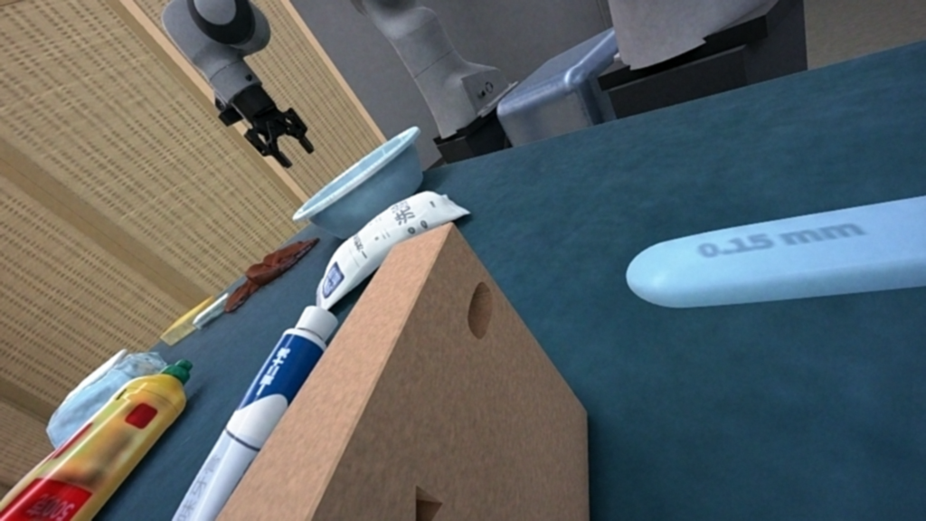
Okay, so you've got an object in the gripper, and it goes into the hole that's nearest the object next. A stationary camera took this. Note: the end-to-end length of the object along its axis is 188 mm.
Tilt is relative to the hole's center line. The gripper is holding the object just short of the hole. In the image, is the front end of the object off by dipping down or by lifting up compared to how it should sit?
up

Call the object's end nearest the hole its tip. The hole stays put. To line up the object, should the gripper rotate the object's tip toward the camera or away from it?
Rotate the tip 7° away from the camera.

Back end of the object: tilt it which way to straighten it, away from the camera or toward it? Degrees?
Toward the camera, 7°
